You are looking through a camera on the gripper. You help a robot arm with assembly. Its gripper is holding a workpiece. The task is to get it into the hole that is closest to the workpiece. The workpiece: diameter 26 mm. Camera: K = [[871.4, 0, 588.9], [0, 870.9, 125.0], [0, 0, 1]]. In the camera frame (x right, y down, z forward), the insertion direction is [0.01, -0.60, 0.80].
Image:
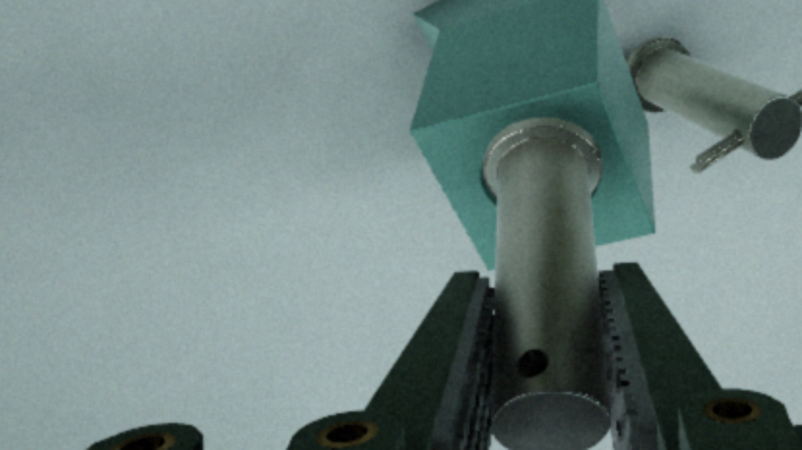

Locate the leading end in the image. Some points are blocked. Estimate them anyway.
(543, 162)
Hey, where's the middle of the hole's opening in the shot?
(539, 178)
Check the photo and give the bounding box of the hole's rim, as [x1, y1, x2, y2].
[480, 131, 598, 221]
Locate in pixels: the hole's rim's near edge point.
(543, 131)
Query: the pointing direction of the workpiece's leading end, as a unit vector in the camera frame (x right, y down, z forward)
[-0.06, -0.61, 0.79]
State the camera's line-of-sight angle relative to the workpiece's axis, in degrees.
40°
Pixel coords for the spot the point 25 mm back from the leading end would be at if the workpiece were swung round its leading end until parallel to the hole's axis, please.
(535, 242)
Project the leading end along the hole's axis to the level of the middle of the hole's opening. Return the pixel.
(545, 136)
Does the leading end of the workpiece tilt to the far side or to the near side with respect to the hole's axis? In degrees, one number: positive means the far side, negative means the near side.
-1
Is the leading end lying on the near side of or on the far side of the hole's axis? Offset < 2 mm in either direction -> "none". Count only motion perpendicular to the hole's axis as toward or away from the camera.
near side
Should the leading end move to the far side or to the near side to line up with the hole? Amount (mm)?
far side, 12.7 mm
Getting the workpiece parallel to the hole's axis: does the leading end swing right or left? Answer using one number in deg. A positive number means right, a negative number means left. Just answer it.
4
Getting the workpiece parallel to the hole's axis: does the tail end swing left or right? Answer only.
left
